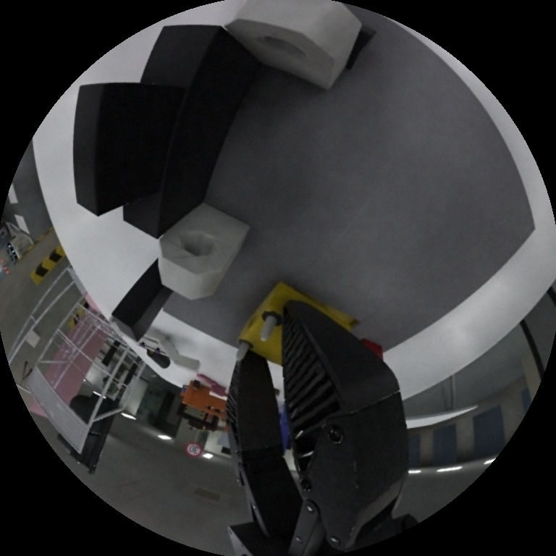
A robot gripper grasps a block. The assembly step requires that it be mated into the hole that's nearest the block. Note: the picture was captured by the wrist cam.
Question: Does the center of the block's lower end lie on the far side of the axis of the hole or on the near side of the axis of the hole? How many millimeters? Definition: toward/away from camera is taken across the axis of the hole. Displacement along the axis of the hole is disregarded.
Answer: 9.6 mm to the near side

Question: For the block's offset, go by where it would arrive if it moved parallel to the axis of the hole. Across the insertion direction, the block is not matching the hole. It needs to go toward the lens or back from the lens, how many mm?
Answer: Back from the lens, 9.6 mm.

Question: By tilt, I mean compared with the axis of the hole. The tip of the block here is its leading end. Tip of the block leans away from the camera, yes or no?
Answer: Yes

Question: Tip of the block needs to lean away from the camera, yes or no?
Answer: No

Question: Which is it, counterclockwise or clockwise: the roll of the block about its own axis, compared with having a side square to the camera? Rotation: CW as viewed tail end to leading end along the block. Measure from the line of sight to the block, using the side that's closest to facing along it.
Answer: clockwise

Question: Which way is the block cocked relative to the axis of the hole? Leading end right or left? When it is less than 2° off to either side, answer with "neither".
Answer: right

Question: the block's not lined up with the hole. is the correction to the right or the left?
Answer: to the right

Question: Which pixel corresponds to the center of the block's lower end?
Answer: [295, 322]

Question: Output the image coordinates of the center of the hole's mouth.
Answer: [307, 326]

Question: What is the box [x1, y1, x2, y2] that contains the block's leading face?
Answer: [248, 279, 350, 351]

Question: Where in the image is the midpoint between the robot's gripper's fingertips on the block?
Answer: [269, 317]

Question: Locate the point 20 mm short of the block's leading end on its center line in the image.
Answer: [285, 351]

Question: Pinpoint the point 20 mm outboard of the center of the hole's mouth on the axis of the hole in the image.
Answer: [304, 353]

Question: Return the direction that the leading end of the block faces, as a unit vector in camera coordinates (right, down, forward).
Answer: [0.30, -0.62, 0.73]

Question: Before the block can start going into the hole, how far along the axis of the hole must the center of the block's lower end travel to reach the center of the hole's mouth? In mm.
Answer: 5.2 mm

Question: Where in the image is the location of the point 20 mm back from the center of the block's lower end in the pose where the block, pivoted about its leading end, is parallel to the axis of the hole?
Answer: [290, 352]
